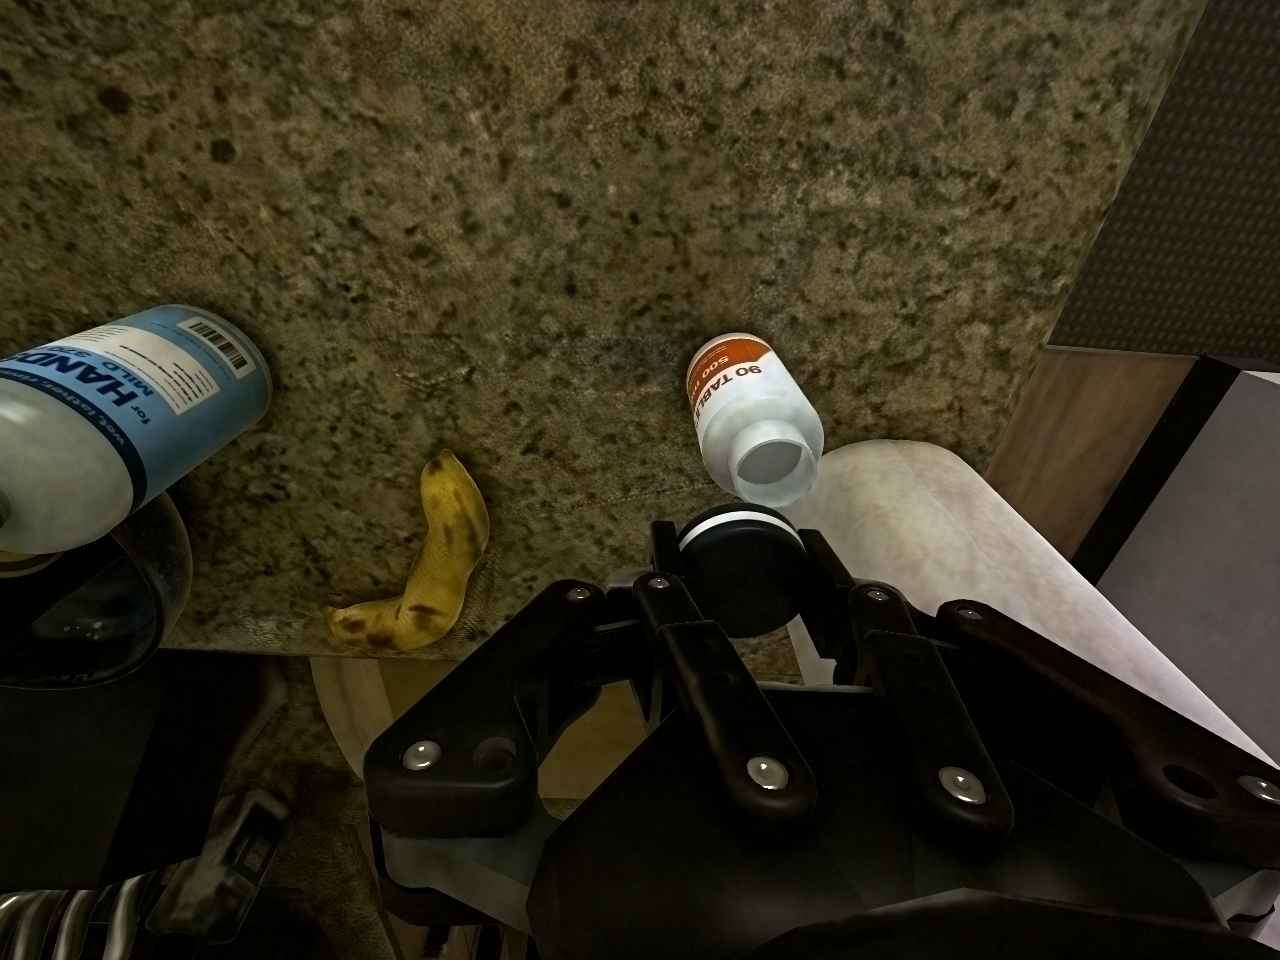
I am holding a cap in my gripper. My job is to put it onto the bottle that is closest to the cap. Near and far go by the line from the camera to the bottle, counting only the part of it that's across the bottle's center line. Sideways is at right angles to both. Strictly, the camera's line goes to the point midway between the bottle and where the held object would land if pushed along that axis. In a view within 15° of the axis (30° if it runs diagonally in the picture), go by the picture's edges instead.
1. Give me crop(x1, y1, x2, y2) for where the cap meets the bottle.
crop(550, 370, 870, 690)
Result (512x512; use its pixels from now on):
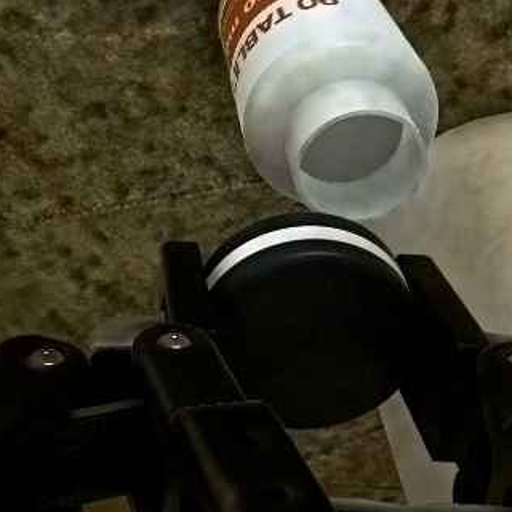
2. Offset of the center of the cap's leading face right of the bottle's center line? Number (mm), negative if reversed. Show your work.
Leading end at (297, 300), bottle at (360, 168)
Gap along the axis ≈ 47.9 mm
Pushed straight on, it lands at (264, 171)
Its miss has a component of 91.4 px left
Scale that way ≈ 4.28 px/mm
Offset = 91.4 / 4.28 = 21.4 mm
Answer: -21.4
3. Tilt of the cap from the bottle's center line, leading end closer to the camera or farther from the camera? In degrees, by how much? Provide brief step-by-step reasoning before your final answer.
If it were straight, the cap would be seen about 41° from end-on
It's seen about 37° from end-on
Its back end leans 41 - 37 = 4° closer to the camera, so its leading end points farther from the camera
Answer: farther, 4°
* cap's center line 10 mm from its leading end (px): (305, 333)
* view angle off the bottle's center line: 34°
